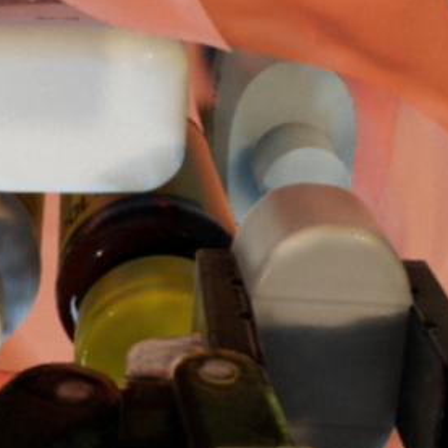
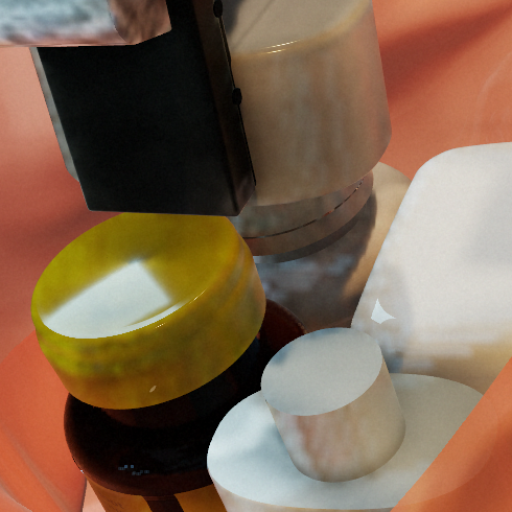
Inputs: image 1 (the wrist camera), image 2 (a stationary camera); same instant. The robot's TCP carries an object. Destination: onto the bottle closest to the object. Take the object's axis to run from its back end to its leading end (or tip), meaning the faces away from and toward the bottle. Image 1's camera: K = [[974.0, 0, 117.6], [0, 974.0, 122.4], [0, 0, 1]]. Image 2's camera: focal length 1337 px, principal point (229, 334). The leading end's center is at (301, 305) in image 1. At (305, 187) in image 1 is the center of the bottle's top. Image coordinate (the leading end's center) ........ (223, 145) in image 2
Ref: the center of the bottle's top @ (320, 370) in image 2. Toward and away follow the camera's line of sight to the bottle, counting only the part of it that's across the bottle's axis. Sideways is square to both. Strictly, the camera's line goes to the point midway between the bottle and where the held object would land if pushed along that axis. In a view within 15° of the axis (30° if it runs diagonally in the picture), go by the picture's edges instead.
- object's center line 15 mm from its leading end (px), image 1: (316, 347)
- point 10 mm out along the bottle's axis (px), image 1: (316, 210)
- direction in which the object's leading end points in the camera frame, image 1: [0.02, -0.26, 0.96]
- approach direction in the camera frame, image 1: [-0.04, -0.37, 0.93]
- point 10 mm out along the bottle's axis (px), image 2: (300, 318)
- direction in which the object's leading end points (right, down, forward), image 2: [0.20, 0.76, 0.62]
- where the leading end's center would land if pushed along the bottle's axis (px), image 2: (297, 333)
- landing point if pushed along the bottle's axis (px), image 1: (266, 215)

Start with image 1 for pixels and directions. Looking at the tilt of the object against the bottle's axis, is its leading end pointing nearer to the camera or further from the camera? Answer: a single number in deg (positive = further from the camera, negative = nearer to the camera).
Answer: +7

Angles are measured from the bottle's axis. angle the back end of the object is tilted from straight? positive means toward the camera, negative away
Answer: +7°

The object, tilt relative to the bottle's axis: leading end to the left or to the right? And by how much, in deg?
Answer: 0 degrees

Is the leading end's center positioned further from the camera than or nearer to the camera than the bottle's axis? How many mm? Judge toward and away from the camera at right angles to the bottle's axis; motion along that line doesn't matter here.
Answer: 2 mm further

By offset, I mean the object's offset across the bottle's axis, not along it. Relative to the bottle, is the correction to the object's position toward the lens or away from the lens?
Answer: Toward the lens

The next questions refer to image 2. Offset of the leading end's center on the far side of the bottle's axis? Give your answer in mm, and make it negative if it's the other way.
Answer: +10

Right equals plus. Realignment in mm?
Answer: 1 mm

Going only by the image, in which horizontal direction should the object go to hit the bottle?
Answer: Rightward
